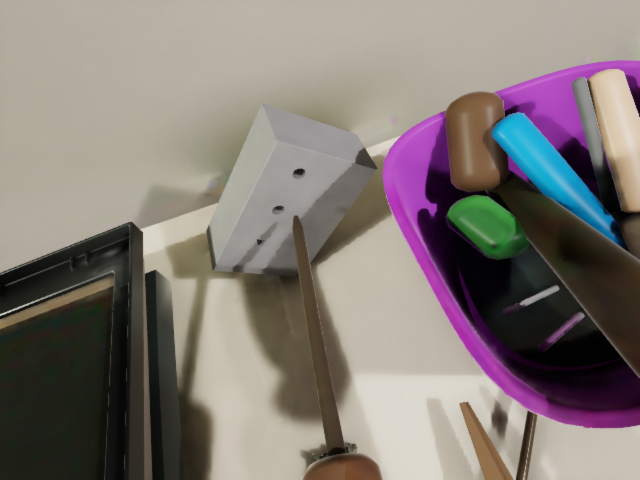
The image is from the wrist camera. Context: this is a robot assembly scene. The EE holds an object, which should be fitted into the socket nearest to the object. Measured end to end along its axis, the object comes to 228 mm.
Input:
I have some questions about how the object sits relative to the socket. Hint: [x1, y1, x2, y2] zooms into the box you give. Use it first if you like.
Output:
[250, 200, 350, 300]
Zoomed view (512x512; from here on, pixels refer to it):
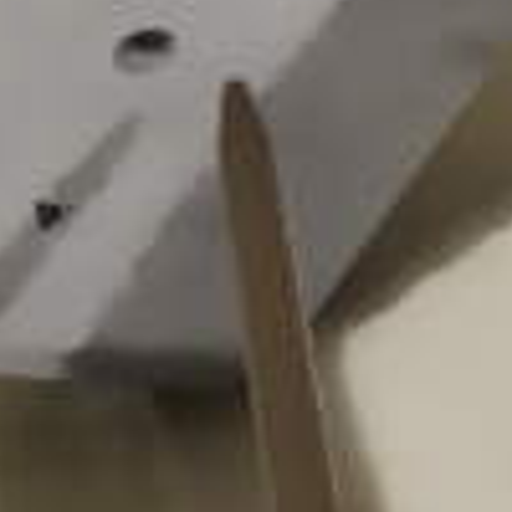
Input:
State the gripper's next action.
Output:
Swing the object's back end 7° right and 6° farther from the camera, pivoting on its leading end. Move the object 6.9 mm left and 2.9 mm farther from the camera. Then slide it straight in.
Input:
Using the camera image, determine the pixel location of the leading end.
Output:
[234, 88]
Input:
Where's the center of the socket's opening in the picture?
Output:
[145, 52]
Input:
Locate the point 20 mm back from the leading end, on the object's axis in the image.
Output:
[260, 241]
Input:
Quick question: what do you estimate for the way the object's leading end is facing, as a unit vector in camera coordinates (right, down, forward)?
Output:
[-0.16, -0.70, 0.69]
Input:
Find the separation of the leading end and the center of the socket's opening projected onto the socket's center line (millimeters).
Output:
10.8
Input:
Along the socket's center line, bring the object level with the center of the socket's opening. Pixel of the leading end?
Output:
[205, 9]
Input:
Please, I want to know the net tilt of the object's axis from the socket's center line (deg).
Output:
10
